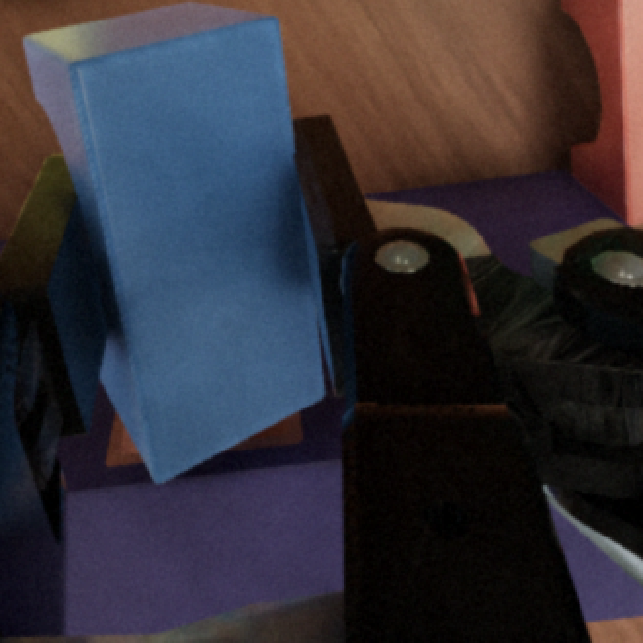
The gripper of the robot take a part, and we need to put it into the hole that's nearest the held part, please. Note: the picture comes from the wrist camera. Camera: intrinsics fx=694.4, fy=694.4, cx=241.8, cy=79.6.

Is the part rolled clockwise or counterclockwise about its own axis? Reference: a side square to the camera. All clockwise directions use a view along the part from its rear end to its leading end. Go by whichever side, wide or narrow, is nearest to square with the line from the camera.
Counterclockwise
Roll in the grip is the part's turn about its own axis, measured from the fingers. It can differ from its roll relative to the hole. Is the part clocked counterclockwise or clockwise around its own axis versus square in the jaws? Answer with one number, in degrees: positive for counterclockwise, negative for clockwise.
26
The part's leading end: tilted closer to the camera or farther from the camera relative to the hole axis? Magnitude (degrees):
Closer, 2°
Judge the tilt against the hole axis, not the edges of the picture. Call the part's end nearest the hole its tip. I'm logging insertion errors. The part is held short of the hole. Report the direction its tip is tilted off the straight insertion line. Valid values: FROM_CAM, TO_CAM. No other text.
TO_CAM
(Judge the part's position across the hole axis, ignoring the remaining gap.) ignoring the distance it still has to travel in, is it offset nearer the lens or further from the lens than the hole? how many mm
nearer the lens, 16.0 mm
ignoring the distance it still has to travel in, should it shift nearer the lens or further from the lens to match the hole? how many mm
further from the lens, 16.0 mm
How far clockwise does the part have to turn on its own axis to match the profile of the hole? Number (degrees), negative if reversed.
27
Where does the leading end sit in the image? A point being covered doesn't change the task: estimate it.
x=205, y=385
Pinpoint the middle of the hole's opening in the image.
x=206, y=382
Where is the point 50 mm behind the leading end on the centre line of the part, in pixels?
x=154, y=94
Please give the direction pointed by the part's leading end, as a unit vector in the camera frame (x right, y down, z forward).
[0.13, 0.96, 0.25]
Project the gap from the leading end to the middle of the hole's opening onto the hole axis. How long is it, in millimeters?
12.5 mm
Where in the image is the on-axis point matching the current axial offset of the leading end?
x=197, y=326
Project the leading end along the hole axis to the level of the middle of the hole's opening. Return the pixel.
x=216, y=447
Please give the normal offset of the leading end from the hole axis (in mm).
16.0 mm
